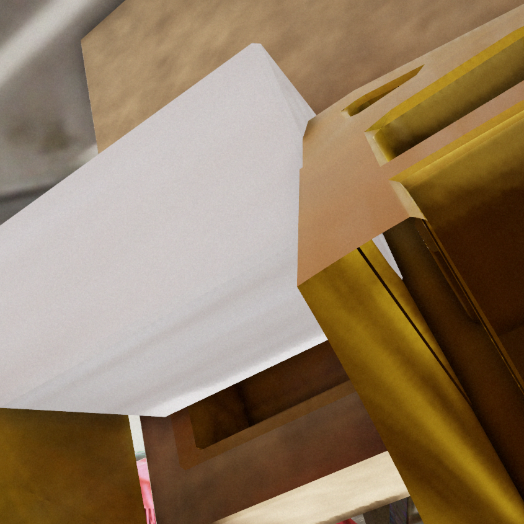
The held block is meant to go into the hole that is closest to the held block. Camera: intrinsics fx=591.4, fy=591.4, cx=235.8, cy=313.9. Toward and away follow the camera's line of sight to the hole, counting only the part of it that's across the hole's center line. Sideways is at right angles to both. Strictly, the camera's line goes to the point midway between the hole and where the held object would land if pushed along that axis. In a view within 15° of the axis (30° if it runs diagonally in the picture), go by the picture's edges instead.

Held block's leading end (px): (257, 299)
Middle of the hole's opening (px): (296, 325)
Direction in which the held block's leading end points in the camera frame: [0.48, 0.18, 0.86]
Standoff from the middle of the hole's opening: 6.4 mm
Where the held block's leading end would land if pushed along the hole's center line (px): (282, 316)

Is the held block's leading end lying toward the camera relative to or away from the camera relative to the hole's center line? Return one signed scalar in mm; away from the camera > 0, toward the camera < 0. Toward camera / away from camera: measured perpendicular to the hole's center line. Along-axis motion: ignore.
2.7

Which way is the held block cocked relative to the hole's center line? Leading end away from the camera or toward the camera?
Away

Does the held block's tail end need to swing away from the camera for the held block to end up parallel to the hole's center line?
Yes

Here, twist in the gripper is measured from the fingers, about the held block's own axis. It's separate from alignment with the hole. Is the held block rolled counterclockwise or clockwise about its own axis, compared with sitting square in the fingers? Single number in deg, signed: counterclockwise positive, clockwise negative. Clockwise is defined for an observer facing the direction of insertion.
-2

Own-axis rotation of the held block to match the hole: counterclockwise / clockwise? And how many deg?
Counterclockwise, 1°

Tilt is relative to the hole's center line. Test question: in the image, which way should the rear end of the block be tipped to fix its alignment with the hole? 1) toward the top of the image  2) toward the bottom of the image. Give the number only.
1
